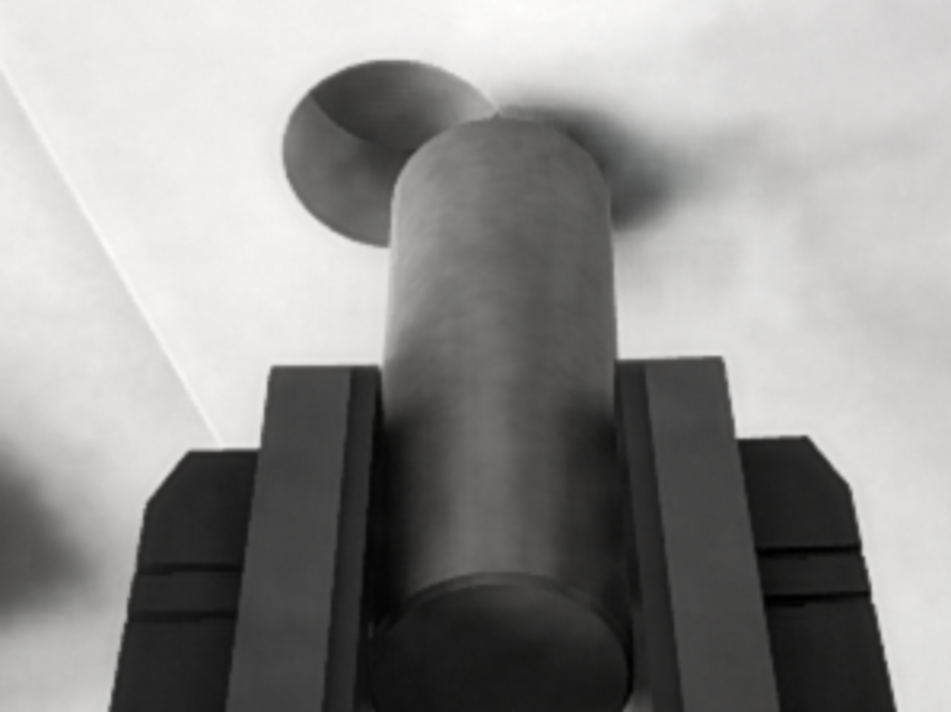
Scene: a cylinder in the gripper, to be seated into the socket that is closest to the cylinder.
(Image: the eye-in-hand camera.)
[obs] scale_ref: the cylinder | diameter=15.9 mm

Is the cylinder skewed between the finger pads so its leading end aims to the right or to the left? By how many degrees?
0.8° right

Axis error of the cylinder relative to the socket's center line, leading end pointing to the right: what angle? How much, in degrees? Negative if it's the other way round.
-1.2

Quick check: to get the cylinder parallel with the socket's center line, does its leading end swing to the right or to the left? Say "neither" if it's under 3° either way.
neither

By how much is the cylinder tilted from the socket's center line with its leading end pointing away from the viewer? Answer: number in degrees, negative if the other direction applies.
1.1

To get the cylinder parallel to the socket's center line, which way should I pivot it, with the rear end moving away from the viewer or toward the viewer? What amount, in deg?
1.1° away

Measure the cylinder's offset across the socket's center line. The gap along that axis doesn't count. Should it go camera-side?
Yes.

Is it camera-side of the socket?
No.
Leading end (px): (501, 206)
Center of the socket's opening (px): (397, 157)
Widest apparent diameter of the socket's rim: 228 px
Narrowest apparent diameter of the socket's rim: 185 px
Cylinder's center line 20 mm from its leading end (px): (500, 372)
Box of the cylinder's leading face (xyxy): [393, 114, 609, 293]
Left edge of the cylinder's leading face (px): (392, 199)
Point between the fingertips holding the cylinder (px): (501, 543)
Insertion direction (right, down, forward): [-0.02, -0.58, 0.82]
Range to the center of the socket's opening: 19.9 cm
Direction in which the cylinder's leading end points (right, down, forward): [-0.04, -0.56, 0.83]
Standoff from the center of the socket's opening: 4 mm
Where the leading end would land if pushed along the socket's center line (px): (502, 177)
